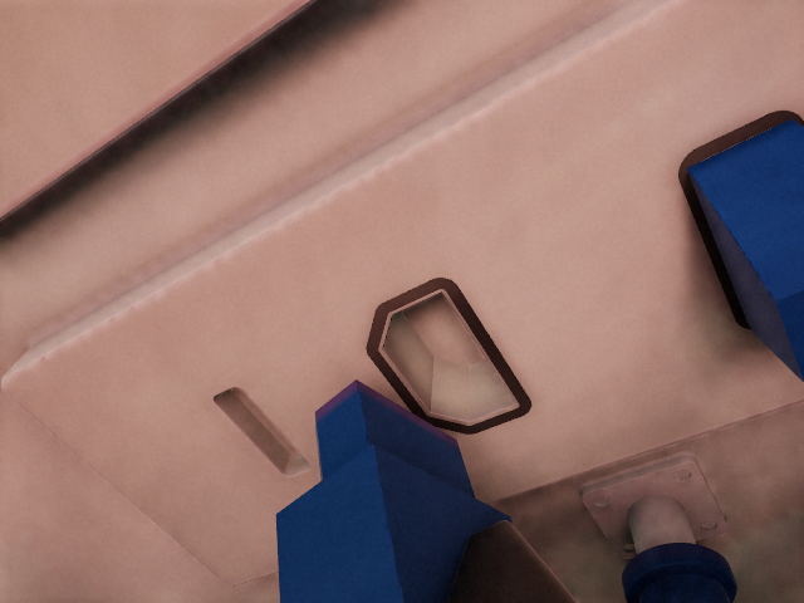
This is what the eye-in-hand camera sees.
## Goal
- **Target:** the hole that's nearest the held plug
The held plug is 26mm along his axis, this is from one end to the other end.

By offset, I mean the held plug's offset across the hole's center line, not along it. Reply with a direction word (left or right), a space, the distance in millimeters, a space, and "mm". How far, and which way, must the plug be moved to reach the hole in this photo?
right 6.1 mm
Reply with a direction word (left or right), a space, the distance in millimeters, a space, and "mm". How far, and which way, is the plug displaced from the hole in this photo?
left 6.1 mm
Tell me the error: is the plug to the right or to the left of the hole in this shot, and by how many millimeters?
To the left, 6.1 millimeters
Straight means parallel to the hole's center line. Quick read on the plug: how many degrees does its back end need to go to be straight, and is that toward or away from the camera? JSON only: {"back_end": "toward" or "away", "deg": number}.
{"back_end": "toward", "deg": 7}
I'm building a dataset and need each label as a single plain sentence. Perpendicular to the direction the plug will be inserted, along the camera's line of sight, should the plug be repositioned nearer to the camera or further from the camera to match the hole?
It should be repositioned nearer to the camera.
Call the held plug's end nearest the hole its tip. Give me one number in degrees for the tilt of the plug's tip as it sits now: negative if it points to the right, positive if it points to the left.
+16°
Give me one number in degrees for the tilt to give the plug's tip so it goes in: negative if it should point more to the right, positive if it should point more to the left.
-16°
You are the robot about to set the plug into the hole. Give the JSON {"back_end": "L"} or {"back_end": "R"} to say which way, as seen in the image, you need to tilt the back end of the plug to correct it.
{"back_end": "L"}
